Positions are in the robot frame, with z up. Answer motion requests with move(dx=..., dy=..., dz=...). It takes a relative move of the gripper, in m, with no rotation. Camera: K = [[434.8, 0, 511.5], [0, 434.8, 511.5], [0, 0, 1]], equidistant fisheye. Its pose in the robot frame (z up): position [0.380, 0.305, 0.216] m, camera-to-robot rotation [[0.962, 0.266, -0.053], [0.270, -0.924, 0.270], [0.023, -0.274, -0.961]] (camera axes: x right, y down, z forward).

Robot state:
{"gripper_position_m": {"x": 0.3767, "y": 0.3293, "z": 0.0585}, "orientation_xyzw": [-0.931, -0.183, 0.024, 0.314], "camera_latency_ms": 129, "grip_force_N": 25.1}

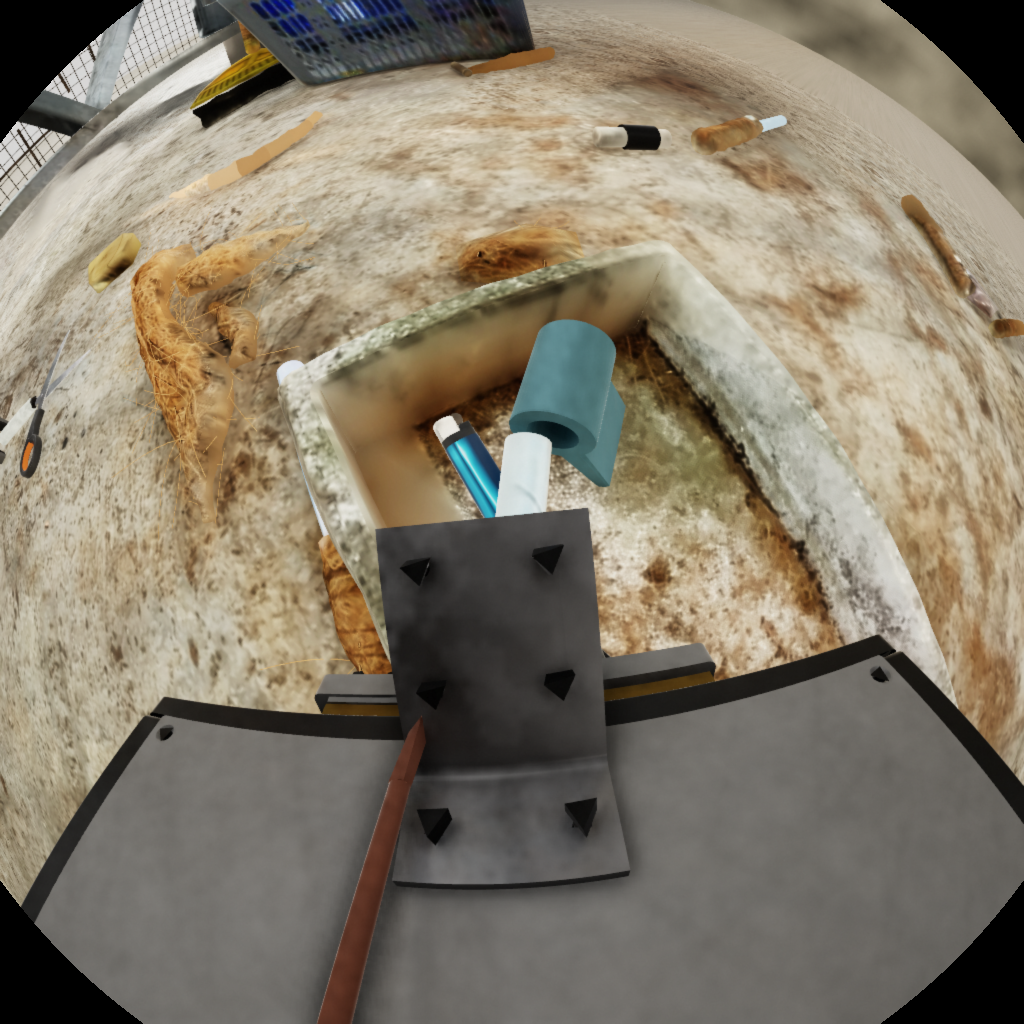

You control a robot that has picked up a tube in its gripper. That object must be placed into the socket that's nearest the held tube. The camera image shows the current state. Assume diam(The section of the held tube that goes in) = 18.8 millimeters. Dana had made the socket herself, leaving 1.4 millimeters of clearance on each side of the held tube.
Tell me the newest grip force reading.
25.1 N

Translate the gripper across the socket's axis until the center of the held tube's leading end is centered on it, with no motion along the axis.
move(dx=0.0085, dy=0.0000, dz=0.0035)

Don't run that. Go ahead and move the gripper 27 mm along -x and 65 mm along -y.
move(dx=-0.0270, dy=-0.0650, dz=0.0000)
